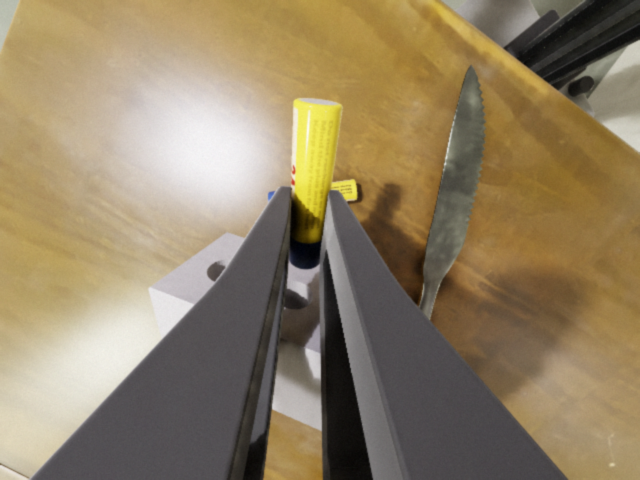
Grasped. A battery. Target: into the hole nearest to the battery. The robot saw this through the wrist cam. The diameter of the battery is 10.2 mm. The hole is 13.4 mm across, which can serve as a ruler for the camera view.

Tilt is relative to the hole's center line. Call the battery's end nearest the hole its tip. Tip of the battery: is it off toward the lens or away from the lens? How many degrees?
Away from the lens, 5°

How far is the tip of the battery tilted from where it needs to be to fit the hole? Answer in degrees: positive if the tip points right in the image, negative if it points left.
+4°

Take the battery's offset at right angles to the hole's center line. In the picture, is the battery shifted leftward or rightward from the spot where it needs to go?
It's shifted rightward.

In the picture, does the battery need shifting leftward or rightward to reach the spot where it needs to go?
It needs shifting leftward.

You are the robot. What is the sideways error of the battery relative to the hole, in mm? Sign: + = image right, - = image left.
+1.7 mm
